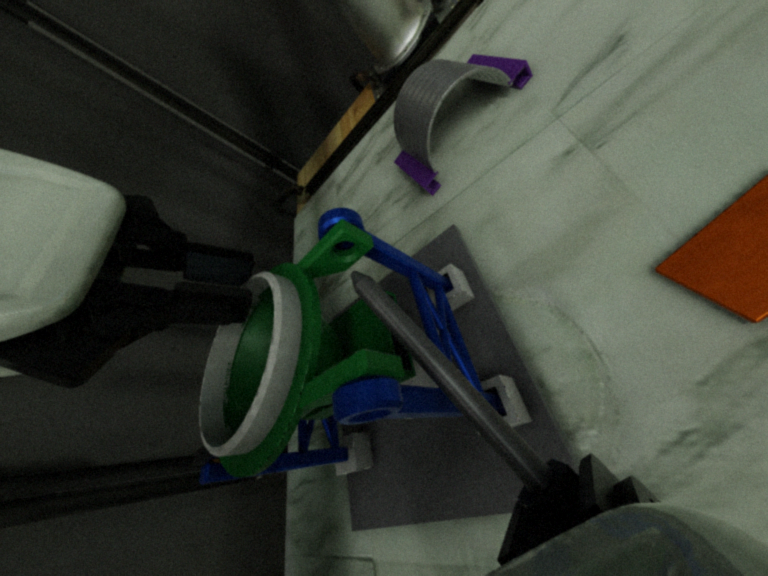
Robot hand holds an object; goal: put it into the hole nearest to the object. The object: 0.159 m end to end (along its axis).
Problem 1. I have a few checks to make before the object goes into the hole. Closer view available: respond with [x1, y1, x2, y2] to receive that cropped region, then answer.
[310, 230, 410, 330]
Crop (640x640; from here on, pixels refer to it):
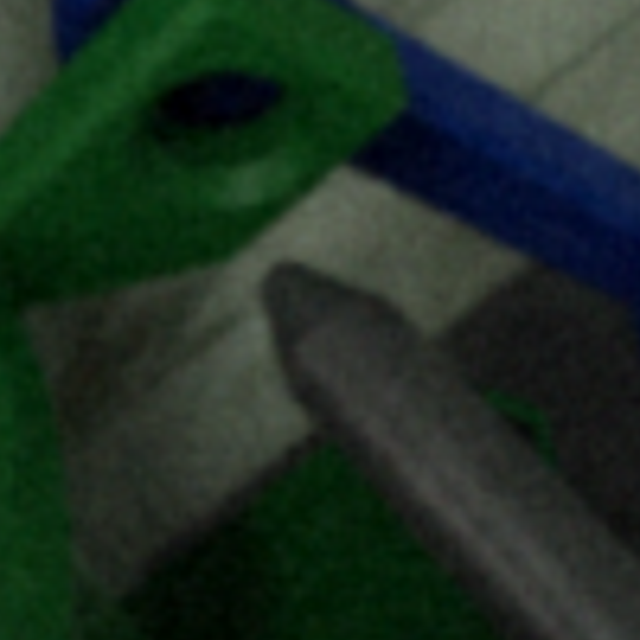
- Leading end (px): (276,275)
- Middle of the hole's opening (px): (227,141)
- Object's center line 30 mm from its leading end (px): (493,515)
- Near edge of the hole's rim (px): (216,76)
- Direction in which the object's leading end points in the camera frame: [-0.64, -0.68, 0.37]
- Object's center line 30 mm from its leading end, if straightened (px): (325,570)
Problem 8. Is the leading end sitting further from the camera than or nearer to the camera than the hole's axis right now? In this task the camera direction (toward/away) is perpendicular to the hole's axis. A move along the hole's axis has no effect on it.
Further
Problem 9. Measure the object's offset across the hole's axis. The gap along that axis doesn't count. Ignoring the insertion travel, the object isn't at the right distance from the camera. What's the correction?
Bring it closer to the camera.
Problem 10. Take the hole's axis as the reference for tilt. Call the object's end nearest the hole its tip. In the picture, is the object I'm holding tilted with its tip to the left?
Yes
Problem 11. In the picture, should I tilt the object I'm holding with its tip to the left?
No
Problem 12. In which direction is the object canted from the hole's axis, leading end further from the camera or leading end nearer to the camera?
Nearer
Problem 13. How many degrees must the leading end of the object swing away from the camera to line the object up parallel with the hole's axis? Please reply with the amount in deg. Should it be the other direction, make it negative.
5.4
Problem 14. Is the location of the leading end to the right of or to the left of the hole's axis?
Right
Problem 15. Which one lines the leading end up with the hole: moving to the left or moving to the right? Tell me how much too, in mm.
Left, 2.4 mm
